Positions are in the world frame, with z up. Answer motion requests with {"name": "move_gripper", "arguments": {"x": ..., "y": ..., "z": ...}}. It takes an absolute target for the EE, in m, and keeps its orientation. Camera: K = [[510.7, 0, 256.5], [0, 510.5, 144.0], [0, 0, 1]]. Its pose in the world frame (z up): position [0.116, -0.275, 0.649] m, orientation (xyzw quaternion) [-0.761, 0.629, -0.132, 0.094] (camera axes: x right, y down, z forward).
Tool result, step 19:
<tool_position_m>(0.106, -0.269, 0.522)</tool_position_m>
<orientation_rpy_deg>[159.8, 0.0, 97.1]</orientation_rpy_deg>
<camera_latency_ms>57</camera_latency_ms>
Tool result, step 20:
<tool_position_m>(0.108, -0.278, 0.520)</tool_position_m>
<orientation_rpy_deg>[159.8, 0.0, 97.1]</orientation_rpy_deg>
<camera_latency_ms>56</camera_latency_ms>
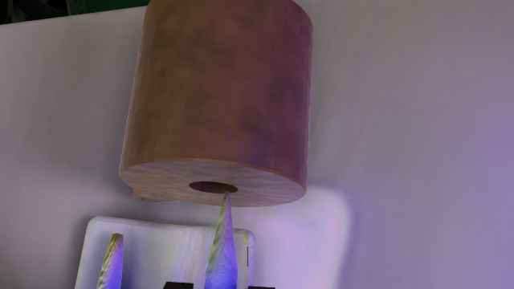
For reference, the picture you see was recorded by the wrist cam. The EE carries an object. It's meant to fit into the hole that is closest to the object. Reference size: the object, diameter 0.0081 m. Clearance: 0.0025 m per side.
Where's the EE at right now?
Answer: (0.108, -0.278, 0.520)
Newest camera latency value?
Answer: 56 ms
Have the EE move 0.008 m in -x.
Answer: {"name": "move_gripper", "arguments": {"x": 0.100, "y": -0.278, "z": 0.520}}
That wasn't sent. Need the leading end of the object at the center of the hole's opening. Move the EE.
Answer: {"name": "move_gripper", "arguments": {"x": 0.109, "y": -0.274, "z": 0.519}}
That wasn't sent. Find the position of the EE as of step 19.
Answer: (0.106, -0.269, 0.522)
